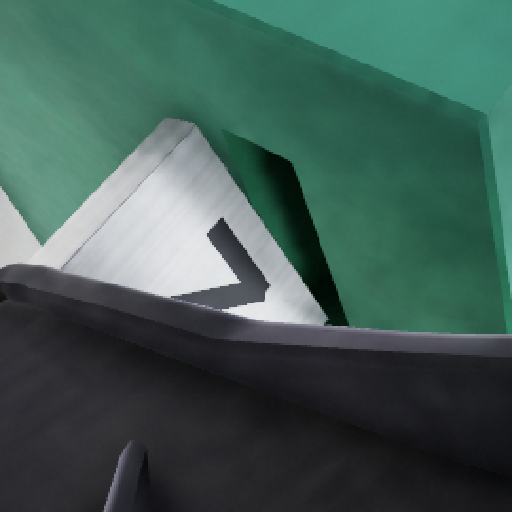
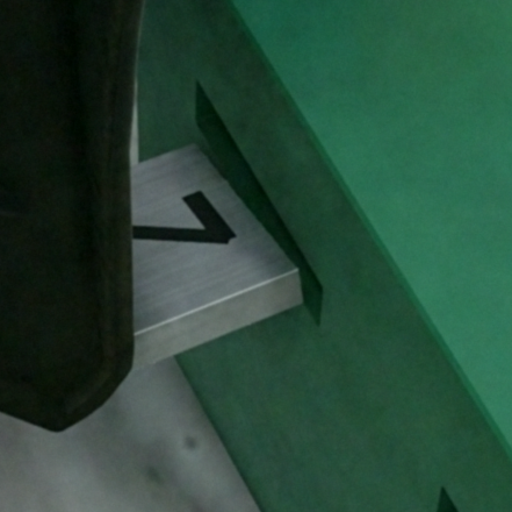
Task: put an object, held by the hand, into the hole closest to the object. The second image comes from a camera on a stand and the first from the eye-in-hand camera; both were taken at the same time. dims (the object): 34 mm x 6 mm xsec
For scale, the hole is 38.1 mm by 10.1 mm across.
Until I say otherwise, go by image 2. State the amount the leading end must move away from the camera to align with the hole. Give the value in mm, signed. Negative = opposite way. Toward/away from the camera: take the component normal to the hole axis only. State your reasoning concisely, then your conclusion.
Image 2: leading end at (248, 220), hole at (256, 201)
Image 1: leading end at (252, 222), hole at (293, 244)
Let g be the gap along the axis, d the offset away from image 2's camera, and s the offset downward in image 2
s ≈ 1.9 mm
In image 2 it looks 2.0 mm out along the axis: 0.96 g + 0.28 d = 2.0
In image 1 it looks -5.5 mm across the axis (right is positive): -1.0 d = -5.5
Solving: g = 0.5 mm, d = 5.5 mm
Answer: -5.5

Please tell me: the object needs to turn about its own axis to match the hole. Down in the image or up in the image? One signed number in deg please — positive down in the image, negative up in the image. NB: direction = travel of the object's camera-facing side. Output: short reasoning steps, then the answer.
Across its leading end, its midline runs from (245, 202) to (251, 236)
Matched to the hole, that would run from (248, 207) to (248, 232)
So it's rolled about 19° up in the image
Answer: +19

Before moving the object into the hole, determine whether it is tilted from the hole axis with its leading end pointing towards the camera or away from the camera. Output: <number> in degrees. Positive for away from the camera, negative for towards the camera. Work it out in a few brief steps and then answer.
If it were straight, the object would be seen about 74° from end-on
It's seen about 75° from end-on
Its rear end leans 75 - 74 = 1° away from the camera, so its leading end points towards the camera
Answer: -1
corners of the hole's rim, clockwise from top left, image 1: (219, 126), (291, 161), (355, 343), (295, 309)
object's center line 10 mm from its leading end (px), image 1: (199, 282)
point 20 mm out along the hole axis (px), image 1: (186, 372)
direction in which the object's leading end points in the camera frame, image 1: [0.62, -0.71, 0.34]
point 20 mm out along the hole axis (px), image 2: (120, 253)
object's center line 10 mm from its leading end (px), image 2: (181, 245)
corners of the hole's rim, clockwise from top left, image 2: (195, 77), (323, 288), (319, 329), (195, 121)
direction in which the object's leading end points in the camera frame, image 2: [0.86, -0.35, 0.37]
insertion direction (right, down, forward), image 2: [0.85, -0.35, 0.38]
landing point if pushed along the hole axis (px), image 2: (251, 218)
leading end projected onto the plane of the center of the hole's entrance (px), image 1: (255, 219)

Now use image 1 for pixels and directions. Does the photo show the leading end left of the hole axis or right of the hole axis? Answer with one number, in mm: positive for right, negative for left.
-5.4

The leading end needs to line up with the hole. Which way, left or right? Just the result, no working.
right
